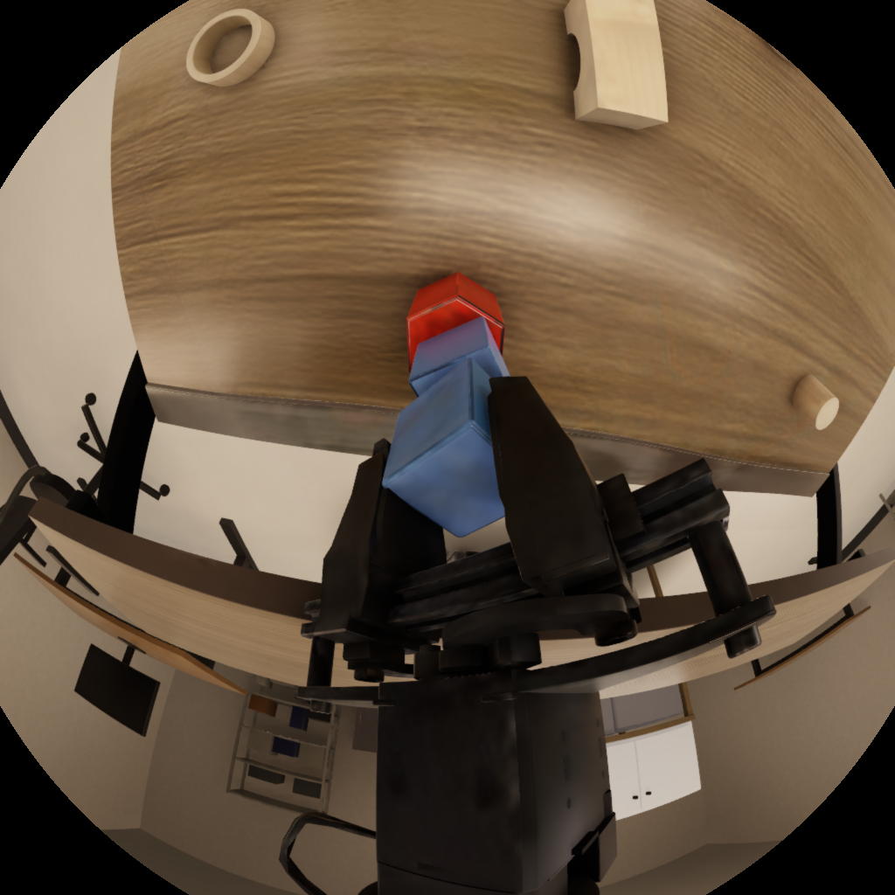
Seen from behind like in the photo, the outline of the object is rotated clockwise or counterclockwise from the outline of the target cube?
counterclockwise

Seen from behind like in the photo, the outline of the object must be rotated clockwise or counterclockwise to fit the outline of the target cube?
clockwise

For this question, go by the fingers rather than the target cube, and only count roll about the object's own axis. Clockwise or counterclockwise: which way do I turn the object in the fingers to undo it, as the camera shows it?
clockwise
